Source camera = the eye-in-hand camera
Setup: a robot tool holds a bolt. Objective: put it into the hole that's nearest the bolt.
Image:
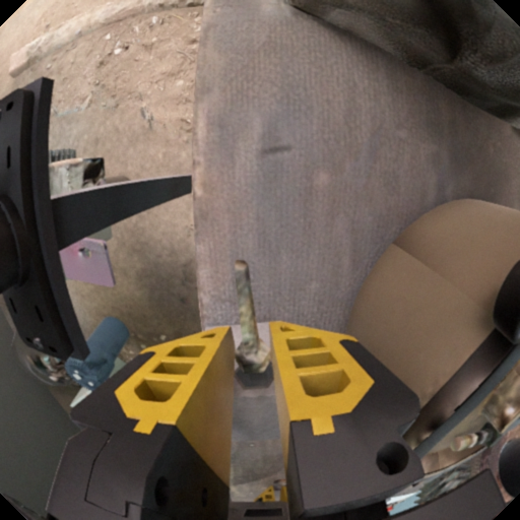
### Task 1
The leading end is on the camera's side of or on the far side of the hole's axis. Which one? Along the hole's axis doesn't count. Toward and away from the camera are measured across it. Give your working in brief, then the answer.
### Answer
Leading end at [253, 360], hole at [255, 372]
Gap along the axis ≈ 15.8 mm
Pushed straight in, it lands at [257, 383]
Its miss has a component of 11.1 px towards the camera
Scale that way ≈ 1.55 px/mm
Offset = 11.1 / 1.55 = 7.2 mm
=> camera's side

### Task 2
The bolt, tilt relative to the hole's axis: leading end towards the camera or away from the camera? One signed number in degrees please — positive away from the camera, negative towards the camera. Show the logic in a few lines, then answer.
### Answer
If it were straight, the bolt would be seen about 45° from end-on
It's seen about 39° from end-on
Its back end leans 45 - 39 = 6° towards the camera, so its leading end points away from the camera
=> 6

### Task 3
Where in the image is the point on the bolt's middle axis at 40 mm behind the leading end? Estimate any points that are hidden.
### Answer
[237, 280]

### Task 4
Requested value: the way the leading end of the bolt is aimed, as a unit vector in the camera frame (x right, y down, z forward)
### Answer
[0.11, 0.88, 0.47]

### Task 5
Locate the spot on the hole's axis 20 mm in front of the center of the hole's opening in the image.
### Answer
[250, 342]

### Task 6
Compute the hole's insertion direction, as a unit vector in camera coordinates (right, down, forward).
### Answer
[0.10, 0.93, 0.36]

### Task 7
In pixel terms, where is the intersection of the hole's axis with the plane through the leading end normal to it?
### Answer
[251, 349]
